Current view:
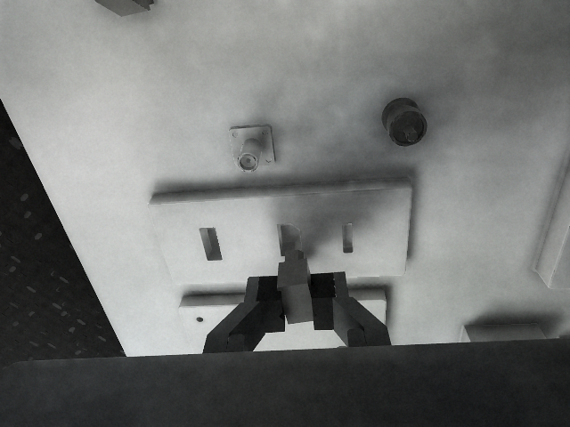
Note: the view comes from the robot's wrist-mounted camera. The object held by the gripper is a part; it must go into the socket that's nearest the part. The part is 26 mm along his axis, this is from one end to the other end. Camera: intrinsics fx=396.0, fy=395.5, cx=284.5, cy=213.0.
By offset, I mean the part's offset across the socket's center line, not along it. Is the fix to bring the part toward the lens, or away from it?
Toward the lens, 8.4 mm.

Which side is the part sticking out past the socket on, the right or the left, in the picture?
right

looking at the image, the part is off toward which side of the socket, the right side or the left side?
the right side

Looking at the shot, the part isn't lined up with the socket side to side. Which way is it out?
Right
